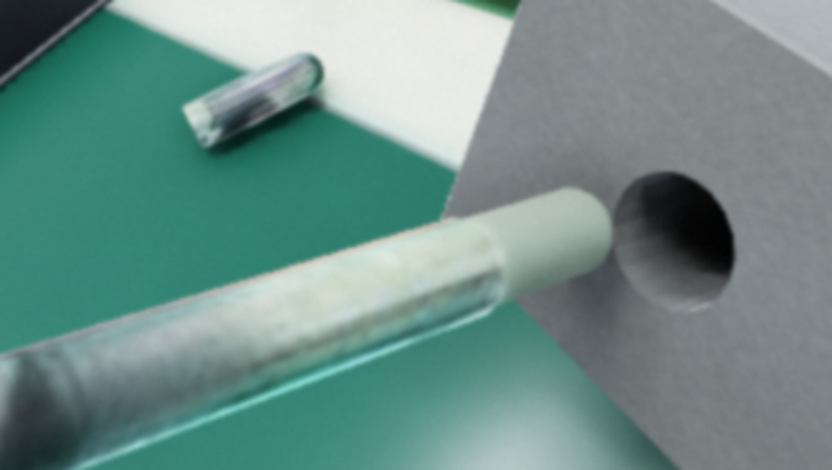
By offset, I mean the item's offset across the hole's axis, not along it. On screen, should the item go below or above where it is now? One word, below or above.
below

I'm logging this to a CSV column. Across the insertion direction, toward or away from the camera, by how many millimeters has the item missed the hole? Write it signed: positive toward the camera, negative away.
-7.6

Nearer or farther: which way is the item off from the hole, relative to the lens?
Farther
